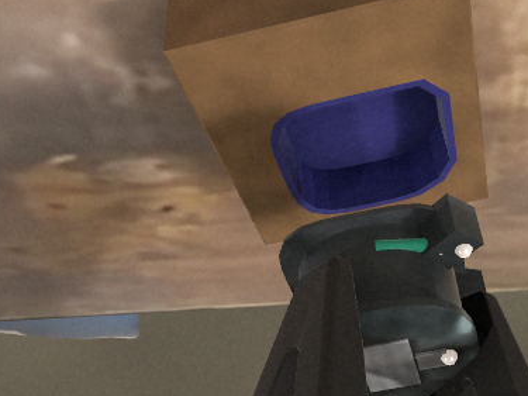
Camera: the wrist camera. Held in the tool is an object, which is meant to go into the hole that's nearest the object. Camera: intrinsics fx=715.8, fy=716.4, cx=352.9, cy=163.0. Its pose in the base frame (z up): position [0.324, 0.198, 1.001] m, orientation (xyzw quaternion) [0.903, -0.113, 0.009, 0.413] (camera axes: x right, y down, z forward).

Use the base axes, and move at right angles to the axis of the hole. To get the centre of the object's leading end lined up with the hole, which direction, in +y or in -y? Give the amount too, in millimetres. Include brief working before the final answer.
Move right ≈ 0.4 mm, along [1.00, -0.08, 0.00]
Move away from the camera ≈ 8.1 mm, along [-0.08, -1.00, 0.00]
y: 0.4 × -0.08 + 8.1 × -1.0 = -8.1 mm
Answer: -y, 8.1 mm
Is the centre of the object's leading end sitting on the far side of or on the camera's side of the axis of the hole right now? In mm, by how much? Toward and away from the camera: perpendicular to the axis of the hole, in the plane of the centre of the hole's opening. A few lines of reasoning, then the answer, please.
Leading end at (384, 265), hole at (367, 155)
Gap along the axis ≈ 36.6 mm
Pushed straight in, it lands at (362, 132)
Its miss has a component of 23.5 px towards the camera
Scale that way ≈ 2.89 px/mm
Offset = 23.5 / 2.89 = 8.1 mm
Answer: camera's side, 8.1 mm
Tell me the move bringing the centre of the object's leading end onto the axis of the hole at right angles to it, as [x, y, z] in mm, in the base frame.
[-0.2, -8.2, 0.0]
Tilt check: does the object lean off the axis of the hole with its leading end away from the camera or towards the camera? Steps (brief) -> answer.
If it were straight, the object would be seen about 57° from end-on
It's seen about 55° from end-on
Its tail end leans 57 - 55 = 2° towards the camera, so its leading end points away from the camera
Answer: away
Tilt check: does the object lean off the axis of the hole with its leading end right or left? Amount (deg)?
right, 1°
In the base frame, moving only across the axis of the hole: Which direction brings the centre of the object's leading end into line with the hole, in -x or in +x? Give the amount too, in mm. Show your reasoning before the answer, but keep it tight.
Move right ≈ 0.4 mm, along [1.00, -0.08, 0.00]
Move away from the camera ≈ 8.1 mm, along [-0.08, -1.00, 0.00]
x: 0.4 × 1.0 + 8.1 × -0.08 = -0.2 mm
Answer: -x, 0.2 mm
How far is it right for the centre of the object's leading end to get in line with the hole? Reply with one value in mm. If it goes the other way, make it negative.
0.4
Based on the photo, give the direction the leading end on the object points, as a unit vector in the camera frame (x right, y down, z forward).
[-0.09, -0.72, 0.69]
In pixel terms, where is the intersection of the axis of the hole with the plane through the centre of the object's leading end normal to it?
(389, 286)
